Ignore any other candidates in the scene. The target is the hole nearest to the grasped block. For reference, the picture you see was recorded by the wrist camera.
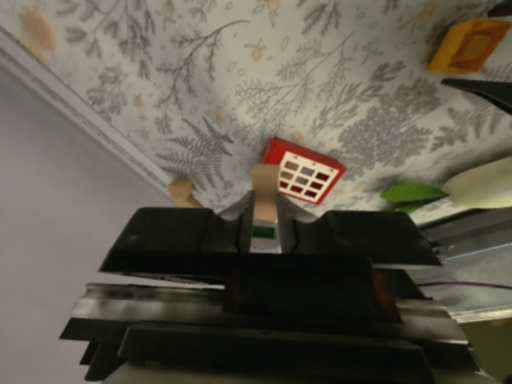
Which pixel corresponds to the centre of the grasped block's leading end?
[266, 215]
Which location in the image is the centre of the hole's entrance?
[263, 232]
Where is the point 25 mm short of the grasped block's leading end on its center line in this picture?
[266, 203]
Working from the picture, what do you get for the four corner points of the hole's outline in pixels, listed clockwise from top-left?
[253, 226], [273, 228], [274, 238], [252, 236]
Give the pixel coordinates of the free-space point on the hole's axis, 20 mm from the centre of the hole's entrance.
[265, 222]
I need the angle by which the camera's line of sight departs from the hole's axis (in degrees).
41
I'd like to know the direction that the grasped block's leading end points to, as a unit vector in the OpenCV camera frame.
[0.07, 0.67, 0.74]
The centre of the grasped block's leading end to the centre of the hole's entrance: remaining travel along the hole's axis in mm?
36.9 mm
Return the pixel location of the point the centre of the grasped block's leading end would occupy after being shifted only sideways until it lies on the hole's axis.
[267, 213]
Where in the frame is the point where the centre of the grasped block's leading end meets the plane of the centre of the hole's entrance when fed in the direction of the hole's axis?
[263, 234]
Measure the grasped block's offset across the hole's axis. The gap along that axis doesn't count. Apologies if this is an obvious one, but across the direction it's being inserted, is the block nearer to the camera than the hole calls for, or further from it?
nearer
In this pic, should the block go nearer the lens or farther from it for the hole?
Farther
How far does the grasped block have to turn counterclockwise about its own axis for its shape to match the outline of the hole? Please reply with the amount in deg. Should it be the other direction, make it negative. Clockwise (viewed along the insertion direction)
10
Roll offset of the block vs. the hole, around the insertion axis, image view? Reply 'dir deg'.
cw 10
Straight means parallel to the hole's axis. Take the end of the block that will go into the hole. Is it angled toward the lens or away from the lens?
Away from the lens
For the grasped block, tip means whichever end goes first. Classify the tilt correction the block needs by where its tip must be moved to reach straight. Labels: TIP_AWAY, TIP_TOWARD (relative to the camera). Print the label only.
TIP_TOWARD
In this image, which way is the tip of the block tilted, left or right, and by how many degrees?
Right, 7 degrees
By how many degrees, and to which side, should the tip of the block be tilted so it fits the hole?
7° to the left
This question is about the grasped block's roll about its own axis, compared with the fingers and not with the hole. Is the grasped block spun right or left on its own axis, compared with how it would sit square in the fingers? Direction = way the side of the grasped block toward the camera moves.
Left
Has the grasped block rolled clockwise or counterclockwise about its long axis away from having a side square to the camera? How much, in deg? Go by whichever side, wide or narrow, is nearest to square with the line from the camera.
11° clockwise
